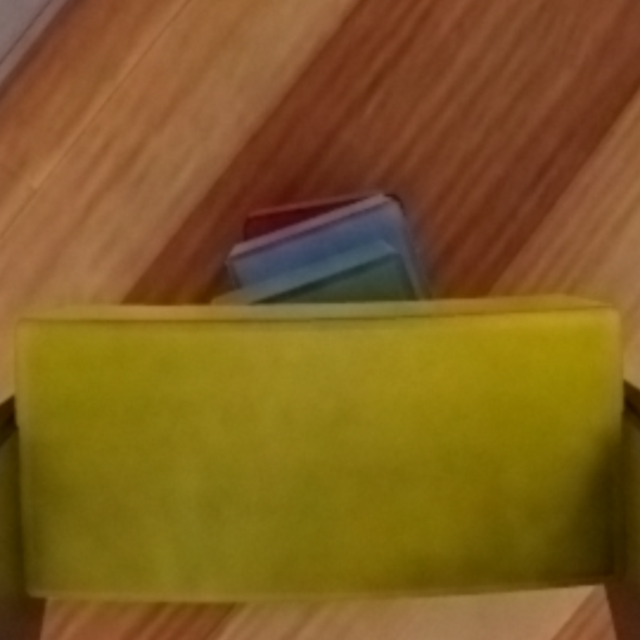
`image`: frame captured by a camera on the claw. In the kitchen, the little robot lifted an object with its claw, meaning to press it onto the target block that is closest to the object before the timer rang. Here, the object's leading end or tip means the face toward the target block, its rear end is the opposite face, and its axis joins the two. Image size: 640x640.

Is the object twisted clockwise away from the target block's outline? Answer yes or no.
Yes
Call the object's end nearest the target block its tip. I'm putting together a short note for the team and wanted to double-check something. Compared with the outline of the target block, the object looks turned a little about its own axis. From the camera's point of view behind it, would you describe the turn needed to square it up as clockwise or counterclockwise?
Counterclockwise
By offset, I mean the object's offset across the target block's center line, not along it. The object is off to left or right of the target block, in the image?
Left
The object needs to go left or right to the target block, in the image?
Right
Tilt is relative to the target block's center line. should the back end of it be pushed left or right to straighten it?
right
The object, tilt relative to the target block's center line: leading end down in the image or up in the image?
Down
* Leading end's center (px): (320, 422)
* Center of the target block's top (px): (336, 385)
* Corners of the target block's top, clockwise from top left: (199, 323), (399, 251), (471, 443), (273, 514)
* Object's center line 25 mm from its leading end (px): (321, 458)
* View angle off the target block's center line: 11 deg
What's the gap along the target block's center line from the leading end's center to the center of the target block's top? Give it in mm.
Hard to tell when looking along the axis: roughly 11 to 29 mm. A look from the side would settle it.
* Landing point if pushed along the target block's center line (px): (316, 389)
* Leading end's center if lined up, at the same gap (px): (343, 418)
